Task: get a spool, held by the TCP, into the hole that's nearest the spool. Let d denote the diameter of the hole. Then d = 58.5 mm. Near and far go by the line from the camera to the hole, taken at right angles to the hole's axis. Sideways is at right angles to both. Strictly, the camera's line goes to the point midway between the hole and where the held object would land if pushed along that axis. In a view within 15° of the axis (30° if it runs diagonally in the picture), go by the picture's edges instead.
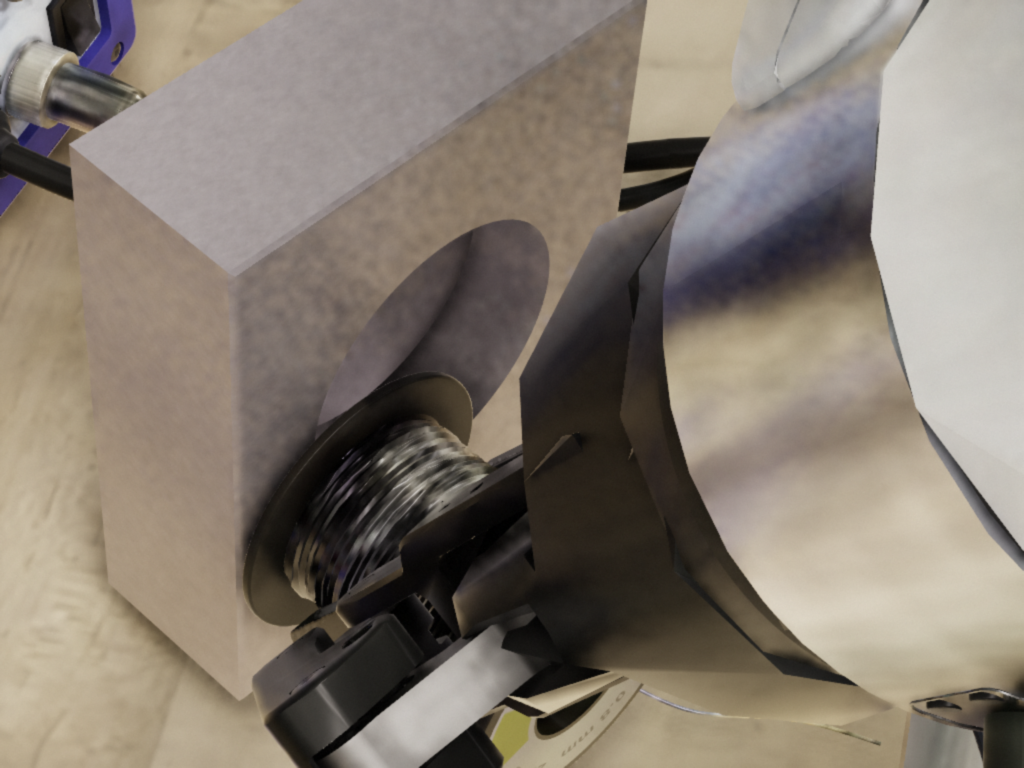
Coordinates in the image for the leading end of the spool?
(356, 497)
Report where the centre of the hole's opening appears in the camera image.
(435, 359)
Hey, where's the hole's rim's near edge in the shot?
(379, 306)
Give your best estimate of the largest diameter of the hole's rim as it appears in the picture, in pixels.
330 px
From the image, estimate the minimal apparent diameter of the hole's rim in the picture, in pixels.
143 px
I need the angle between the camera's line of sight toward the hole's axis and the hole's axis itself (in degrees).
64°
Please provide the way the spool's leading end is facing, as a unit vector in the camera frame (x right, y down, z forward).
[-0.71, -0.56, 0.41]
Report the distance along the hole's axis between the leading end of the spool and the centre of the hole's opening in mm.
1 mm
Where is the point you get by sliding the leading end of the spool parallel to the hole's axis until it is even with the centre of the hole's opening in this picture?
(351, 493)
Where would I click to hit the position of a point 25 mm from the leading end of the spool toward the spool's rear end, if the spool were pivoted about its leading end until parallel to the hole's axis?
(456, 580)
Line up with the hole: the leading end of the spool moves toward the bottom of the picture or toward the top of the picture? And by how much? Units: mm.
up, 28 mm
